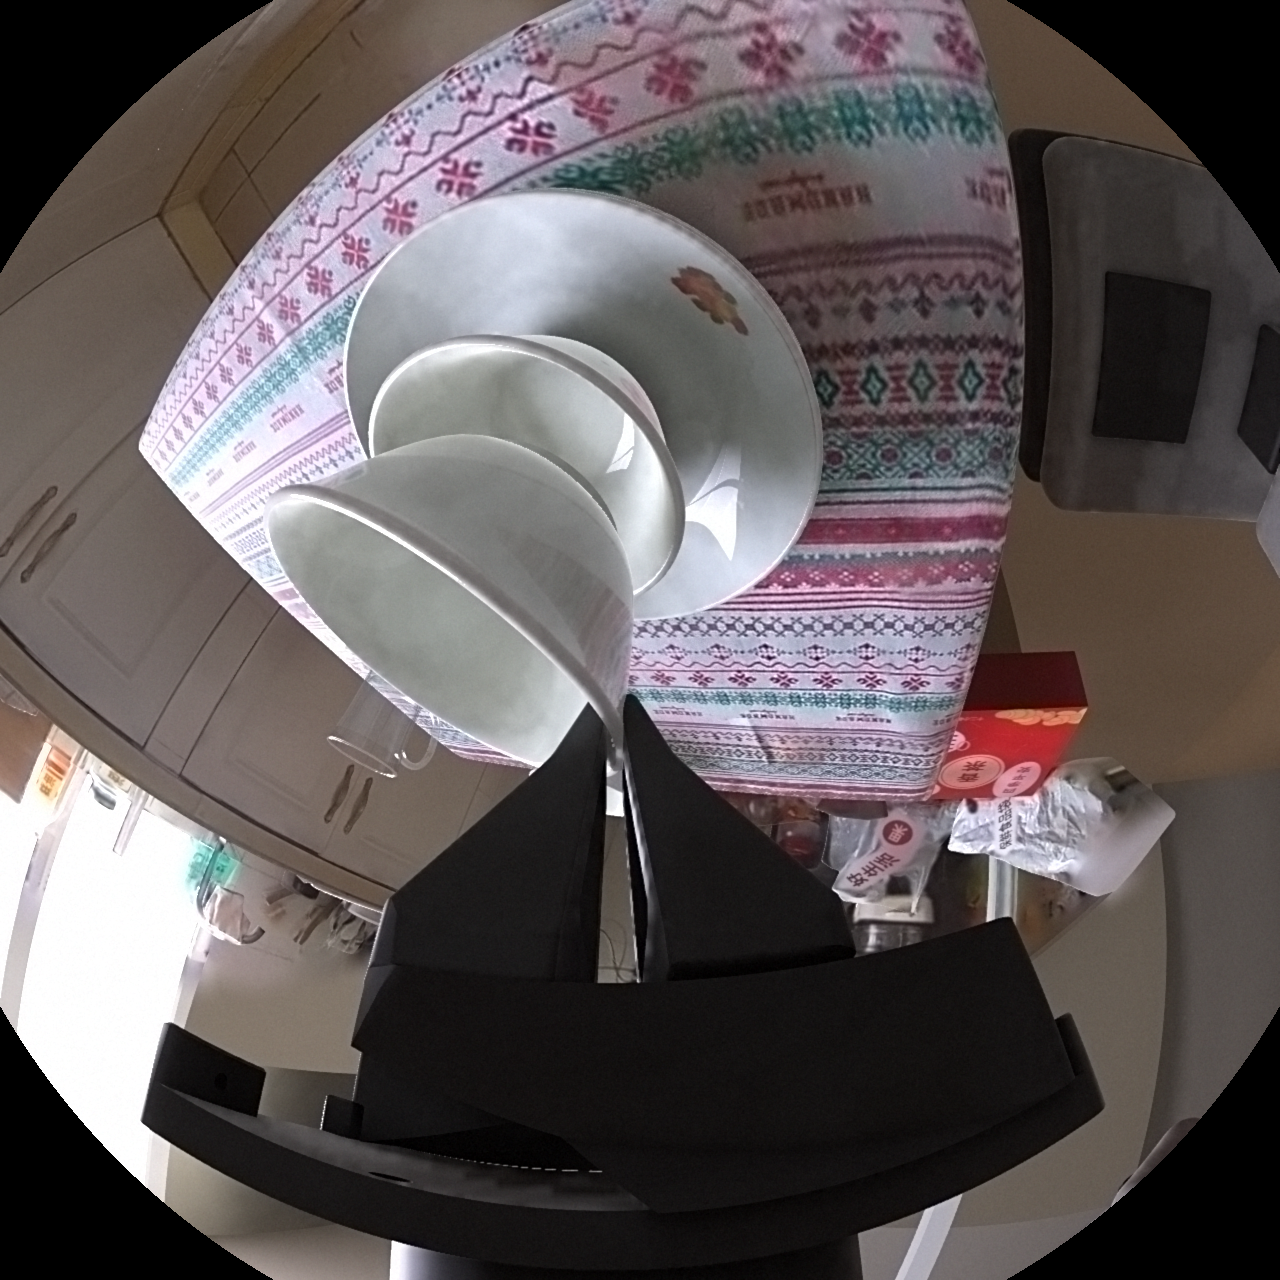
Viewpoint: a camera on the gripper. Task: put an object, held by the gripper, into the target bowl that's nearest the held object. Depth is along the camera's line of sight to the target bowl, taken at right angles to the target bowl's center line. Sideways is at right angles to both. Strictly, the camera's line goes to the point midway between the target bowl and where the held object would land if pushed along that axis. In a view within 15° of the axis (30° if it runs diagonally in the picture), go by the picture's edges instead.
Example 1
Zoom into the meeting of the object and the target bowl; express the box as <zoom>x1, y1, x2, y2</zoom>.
<zoom>260, 210, 870, 820</zoom>
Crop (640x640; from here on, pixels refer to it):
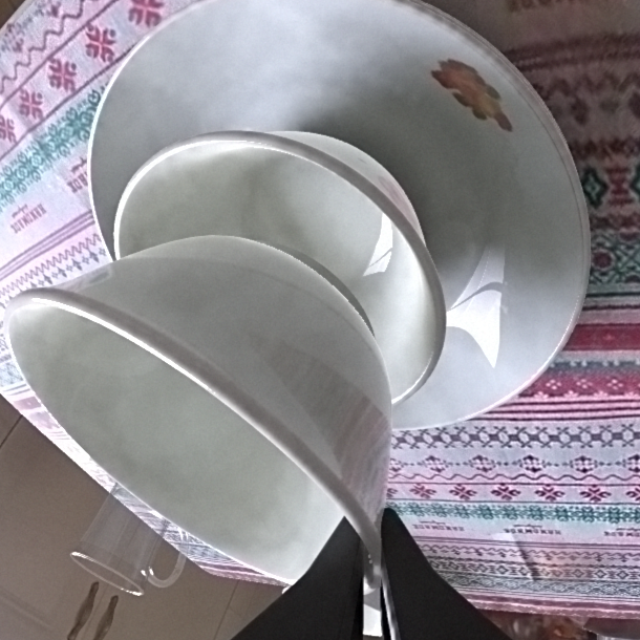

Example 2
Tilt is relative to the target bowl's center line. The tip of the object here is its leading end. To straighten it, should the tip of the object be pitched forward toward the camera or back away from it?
The tip should be pitched back away from the camera.

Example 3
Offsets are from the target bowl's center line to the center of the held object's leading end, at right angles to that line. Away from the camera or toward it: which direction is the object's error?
Toward the camera.

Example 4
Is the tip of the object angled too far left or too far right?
Too far right

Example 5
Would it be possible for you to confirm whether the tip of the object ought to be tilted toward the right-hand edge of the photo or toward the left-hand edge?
It ought to be tilted toward the left-hand edge.

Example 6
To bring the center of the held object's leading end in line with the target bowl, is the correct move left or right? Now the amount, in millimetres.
9.4 mm left
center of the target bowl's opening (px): (262, 303)
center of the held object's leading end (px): (289, 320)
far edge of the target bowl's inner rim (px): (217, 383)
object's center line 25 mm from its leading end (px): (238, 384)
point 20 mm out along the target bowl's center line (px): (232, 349)
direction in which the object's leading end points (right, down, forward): [0.41, -0.77, 0.49]
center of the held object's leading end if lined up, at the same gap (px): (251, 318)
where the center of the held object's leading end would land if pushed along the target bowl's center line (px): (298, 304)
